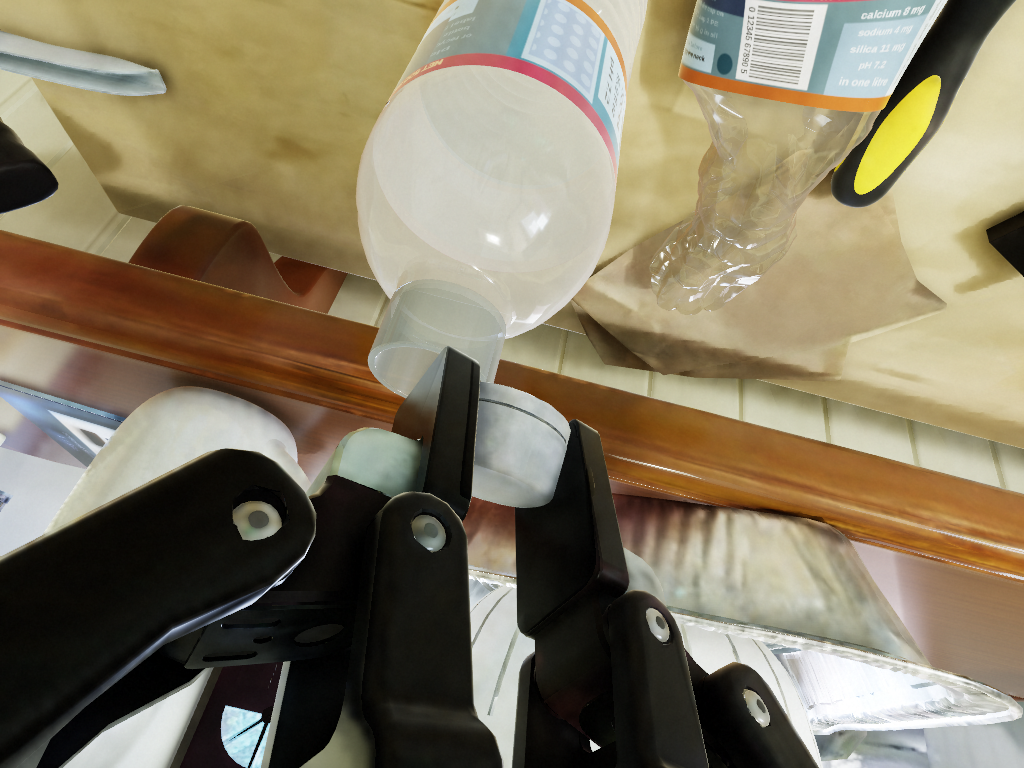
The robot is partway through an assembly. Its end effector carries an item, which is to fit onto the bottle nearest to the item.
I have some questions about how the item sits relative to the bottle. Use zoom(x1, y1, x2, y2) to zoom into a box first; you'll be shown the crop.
zoom(320, 160, 780, 620)
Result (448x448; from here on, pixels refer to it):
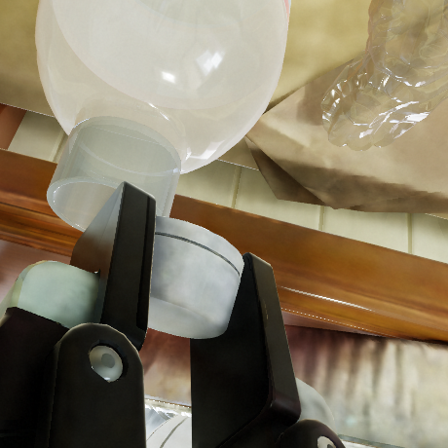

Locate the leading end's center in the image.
[181, 247]

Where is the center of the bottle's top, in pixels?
[106, 214]

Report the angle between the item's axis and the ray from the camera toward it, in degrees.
67°

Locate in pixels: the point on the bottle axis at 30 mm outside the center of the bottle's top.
[60, 352]

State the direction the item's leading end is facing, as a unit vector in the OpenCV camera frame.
[0.27, -0.86, 0.44]

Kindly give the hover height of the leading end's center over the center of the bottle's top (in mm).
3.5 mm

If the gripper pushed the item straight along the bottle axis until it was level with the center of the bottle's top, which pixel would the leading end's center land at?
[185, 233]

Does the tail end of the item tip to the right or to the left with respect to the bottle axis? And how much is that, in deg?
left, 4°

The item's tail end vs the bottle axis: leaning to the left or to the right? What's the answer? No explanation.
left

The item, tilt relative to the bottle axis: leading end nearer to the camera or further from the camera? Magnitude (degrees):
nearer, 4°

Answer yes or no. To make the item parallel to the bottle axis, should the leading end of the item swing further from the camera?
yes

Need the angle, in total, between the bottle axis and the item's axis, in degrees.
6°
